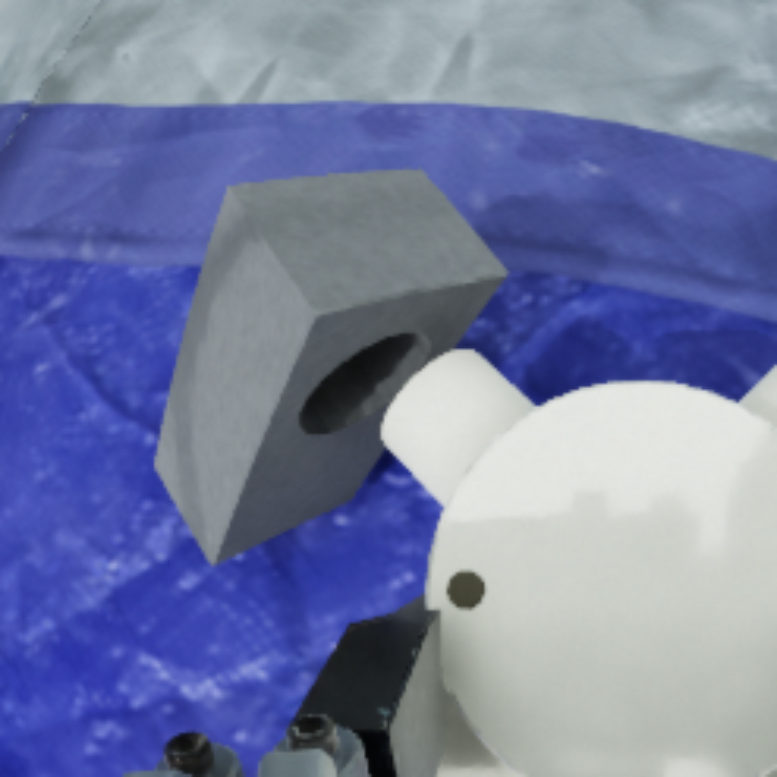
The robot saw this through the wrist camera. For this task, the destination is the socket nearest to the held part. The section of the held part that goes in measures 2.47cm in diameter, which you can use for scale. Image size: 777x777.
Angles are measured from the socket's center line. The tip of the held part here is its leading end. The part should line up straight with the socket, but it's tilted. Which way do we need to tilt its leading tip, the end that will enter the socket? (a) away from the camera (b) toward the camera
b
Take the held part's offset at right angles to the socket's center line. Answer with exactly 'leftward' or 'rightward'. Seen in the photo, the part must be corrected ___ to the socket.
leftward
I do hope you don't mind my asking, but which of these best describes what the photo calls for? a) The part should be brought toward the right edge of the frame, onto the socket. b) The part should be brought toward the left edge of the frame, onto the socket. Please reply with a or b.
b
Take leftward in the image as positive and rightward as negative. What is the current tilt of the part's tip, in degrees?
8°
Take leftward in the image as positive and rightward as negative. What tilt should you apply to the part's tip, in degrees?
-8°
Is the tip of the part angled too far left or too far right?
Too far left
